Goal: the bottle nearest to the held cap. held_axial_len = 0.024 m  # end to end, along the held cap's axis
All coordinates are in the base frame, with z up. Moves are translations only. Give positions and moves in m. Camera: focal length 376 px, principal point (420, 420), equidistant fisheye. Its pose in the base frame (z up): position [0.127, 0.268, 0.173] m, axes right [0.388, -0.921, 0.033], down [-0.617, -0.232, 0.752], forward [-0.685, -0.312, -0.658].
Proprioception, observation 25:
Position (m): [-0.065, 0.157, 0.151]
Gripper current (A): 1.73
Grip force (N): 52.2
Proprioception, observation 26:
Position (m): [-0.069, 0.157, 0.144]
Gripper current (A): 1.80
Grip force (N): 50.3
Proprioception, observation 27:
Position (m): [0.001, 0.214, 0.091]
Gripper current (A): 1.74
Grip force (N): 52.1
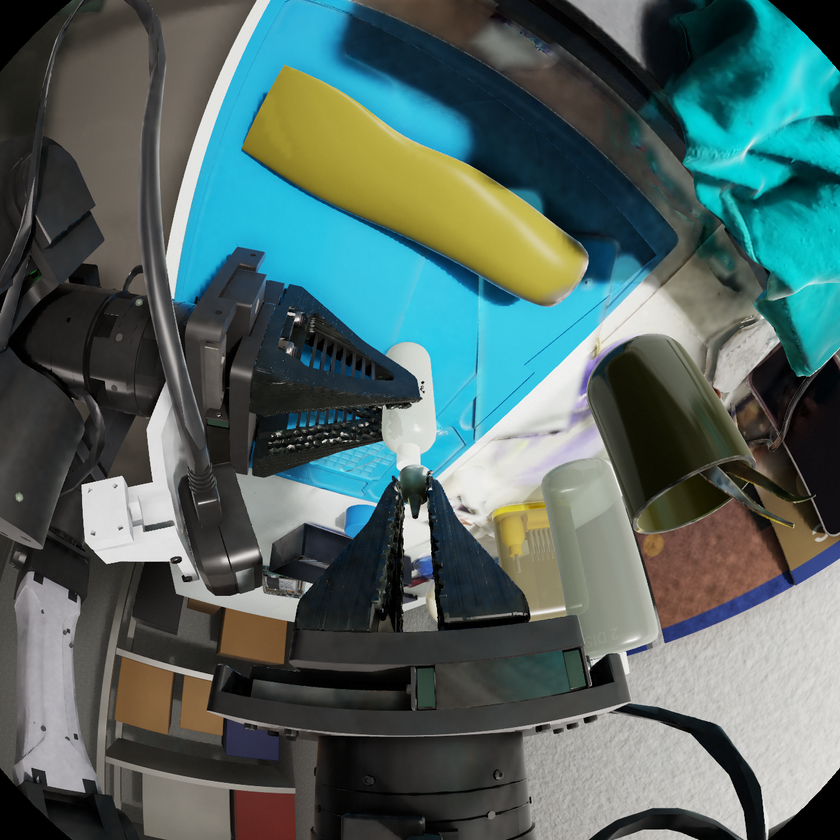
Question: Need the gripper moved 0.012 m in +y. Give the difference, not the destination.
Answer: [0.000, 0.012, 0.000]
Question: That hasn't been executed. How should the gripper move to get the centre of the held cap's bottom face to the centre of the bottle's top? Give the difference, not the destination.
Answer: [-0.001, 0.003, -0.005]
